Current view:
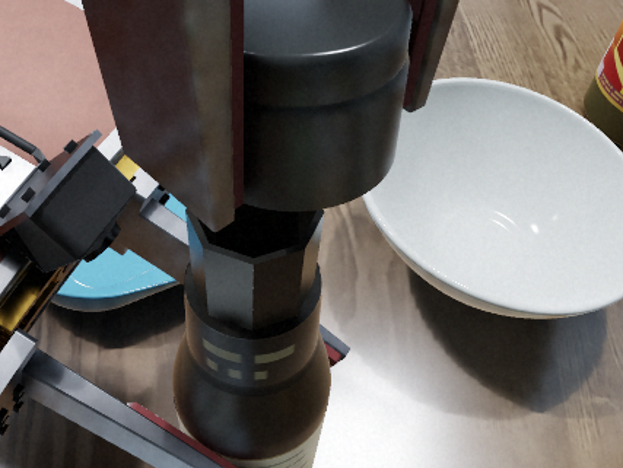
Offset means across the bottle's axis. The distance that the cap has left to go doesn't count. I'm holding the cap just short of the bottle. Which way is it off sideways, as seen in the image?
Right.
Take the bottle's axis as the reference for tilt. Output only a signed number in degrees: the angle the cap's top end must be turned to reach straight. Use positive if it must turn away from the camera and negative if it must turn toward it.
-3
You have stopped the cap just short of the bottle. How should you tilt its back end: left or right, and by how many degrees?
Right, 4°
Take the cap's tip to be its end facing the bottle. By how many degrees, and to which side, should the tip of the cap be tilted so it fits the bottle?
4° to the left
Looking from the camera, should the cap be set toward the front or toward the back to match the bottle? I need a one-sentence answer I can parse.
It should be set toward the back.
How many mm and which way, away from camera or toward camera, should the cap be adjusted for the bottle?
5.7 mm away from the camera.
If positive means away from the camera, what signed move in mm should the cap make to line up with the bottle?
+5.7 mm
